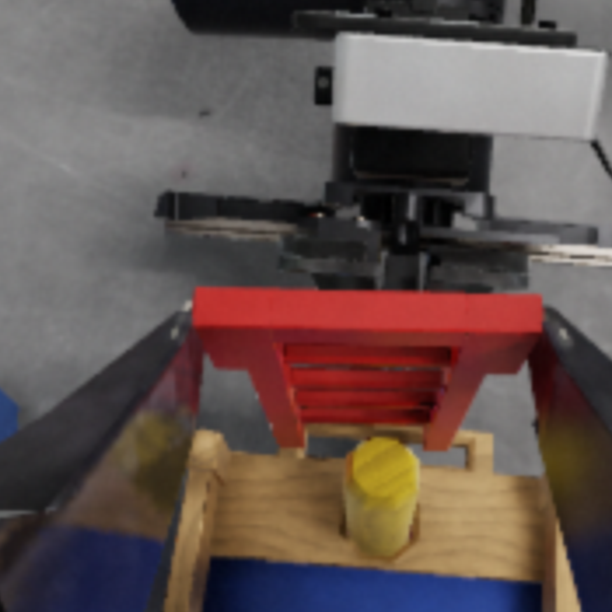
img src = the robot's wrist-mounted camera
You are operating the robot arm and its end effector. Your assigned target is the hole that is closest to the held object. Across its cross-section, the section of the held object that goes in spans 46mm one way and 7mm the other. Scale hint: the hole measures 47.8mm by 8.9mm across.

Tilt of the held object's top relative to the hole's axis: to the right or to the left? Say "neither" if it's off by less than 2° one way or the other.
neither
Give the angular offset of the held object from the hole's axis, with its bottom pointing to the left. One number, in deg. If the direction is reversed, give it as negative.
+1
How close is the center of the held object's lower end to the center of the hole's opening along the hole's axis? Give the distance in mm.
Can't tell exactly at this size: about 3 to 28 mm. A closer look would settle it.
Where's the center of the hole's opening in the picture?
(386, 447)
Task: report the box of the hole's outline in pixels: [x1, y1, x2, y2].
[299, 425, 472, 470]
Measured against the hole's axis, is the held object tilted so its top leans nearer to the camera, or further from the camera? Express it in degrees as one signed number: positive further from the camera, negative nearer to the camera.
-5
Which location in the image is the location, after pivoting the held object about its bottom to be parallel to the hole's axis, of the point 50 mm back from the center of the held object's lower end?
(362, 374)
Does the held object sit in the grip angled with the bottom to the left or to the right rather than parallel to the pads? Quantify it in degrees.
Left, 1°
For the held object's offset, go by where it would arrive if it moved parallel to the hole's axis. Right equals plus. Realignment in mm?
6 mm
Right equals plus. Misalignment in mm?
-6 mm
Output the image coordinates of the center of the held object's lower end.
(363, 441)
